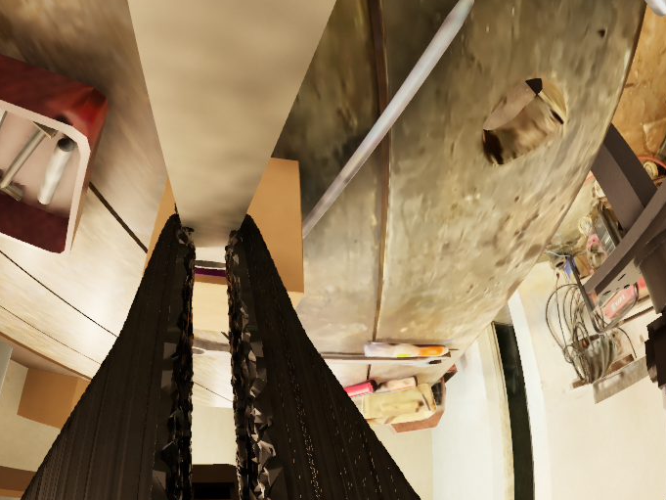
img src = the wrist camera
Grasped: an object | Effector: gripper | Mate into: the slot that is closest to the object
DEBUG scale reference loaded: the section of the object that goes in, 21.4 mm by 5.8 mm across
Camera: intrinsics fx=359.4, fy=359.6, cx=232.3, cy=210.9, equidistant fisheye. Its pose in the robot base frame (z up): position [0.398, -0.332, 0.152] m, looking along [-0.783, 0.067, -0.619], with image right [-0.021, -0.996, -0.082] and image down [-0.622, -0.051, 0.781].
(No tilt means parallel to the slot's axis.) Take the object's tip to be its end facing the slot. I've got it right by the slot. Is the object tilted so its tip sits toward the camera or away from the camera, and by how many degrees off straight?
Tip away from the camera, 21.9°
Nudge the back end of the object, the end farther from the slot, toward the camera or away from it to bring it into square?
Away from it
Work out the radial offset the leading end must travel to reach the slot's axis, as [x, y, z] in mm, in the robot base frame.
[-0.6, -6.3, -0.6]
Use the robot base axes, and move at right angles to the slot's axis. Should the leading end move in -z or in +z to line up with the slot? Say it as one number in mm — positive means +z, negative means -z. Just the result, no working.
-0.6
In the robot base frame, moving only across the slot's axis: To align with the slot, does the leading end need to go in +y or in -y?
-y
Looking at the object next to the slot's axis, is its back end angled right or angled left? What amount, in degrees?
Right, 1.5°
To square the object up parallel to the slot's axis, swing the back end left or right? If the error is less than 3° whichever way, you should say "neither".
neither
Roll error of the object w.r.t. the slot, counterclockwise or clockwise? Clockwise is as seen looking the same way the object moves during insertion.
Counterclockwise
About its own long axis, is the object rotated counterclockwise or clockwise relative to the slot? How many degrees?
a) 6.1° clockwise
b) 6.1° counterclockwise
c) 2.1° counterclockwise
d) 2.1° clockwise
c
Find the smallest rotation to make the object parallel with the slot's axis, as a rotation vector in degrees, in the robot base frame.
[2, 22, 2]
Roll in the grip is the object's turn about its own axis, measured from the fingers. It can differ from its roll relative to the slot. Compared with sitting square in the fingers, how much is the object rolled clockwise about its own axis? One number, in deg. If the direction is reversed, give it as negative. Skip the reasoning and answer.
5.6
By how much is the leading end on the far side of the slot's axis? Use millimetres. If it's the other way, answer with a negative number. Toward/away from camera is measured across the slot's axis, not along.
-0.4
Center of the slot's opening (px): (226, 267)
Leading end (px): (208, 260)
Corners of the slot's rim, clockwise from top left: (194, 253), (260, 261), (259, 280), (191, 273)
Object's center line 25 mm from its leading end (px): (209, 246)
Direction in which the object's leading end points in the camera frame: [-0.08, 0.27, 0.96]
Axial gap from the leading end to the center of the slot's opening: 4.6 mm
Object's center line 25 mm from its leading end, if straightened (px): (210, 215)
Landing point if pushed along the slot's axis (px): (207, 266)
